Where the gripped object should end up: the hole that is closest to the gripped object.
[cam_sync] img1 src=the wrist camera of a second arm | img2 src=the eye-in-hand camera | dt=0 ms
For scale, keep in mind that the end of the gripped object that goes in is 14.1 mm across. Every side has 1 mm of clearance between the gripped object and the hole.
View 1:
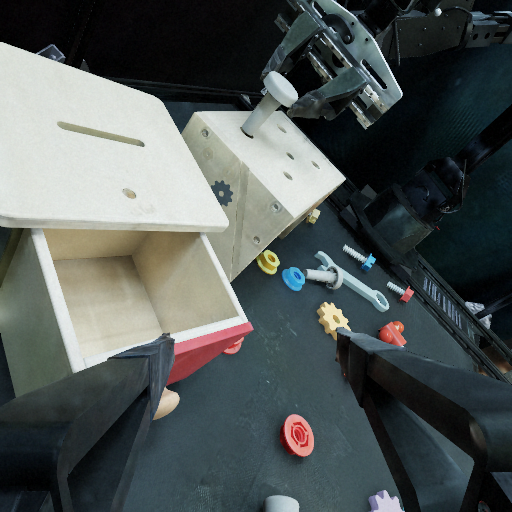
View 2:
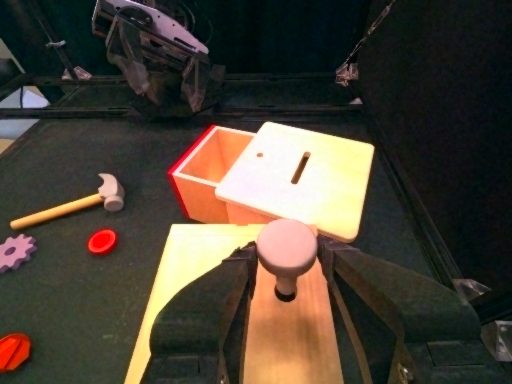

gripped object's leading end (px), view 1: (247,130)
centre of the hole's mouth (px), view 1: (246,132)
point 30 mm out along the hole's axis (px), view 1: (265,108)
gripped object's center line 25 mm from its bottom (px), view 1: (263,111)
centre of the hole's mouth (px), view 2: (285,290)
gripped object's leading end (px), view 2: (286,285)
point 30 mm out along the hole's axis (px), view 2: (288,272)
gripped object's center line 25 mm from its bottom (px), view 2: (286,268)
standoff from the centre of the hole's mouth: 3 mm
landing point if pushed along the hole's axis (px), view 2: (285,286)
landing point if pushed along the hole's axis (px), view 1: (245,132)
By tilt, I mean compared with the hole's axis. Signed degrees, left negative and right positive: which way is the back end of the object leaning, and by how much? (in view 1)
+2.0°
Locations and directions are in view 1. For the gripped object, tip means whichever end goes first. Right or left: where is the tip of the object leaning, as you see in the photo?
left
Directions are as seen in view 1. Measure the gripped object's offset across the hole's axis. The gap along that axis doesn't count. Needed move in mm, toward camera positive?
-2 mm
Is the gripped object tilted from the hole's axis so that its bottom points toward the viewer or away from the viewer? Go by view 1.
away
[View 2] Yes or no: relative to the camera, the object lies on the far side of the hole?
Yes
